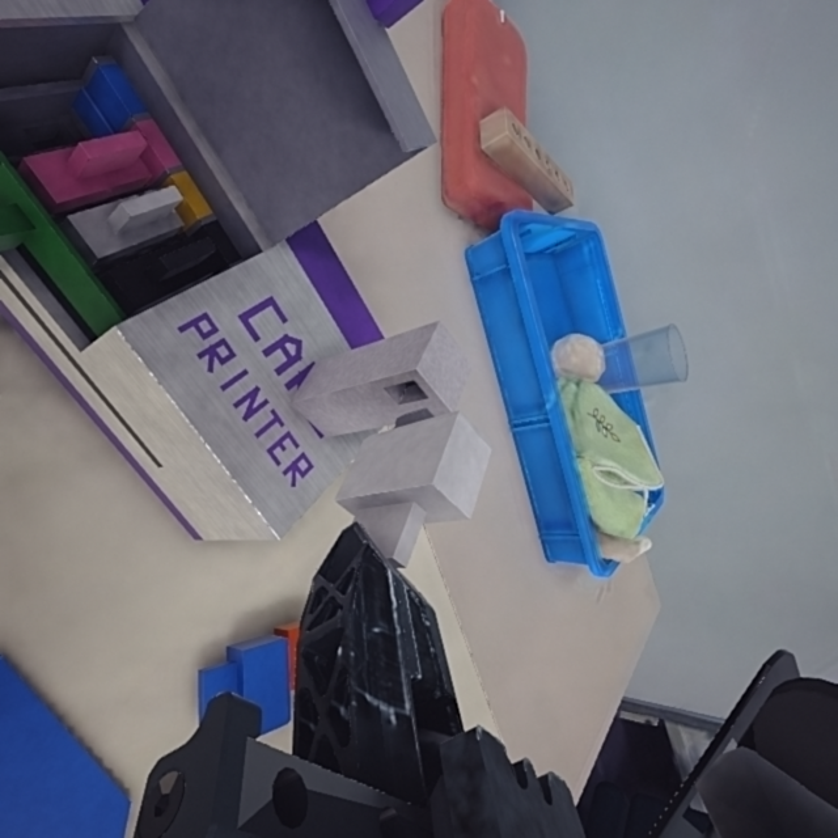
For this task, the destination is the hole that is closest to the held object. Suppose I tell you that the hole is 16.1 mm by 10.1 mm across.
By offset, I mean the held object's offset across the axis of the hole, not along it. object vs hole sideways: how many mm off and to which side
8.0 mm, right

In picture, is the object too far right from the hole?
Yes

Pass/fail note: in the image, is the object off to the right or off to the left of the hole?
Off to the right

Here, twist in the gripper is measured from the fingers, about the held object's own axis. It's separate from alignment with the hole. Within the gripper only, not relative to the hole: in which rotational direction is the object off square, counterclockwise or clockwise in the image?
Counterclockwise

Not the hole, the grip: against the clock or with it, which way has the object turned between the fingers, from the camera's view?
against

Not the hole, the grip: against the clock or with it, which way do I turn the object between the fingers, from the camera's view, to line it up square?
with

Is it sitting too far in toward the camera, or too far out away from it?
Too far in toward the camera
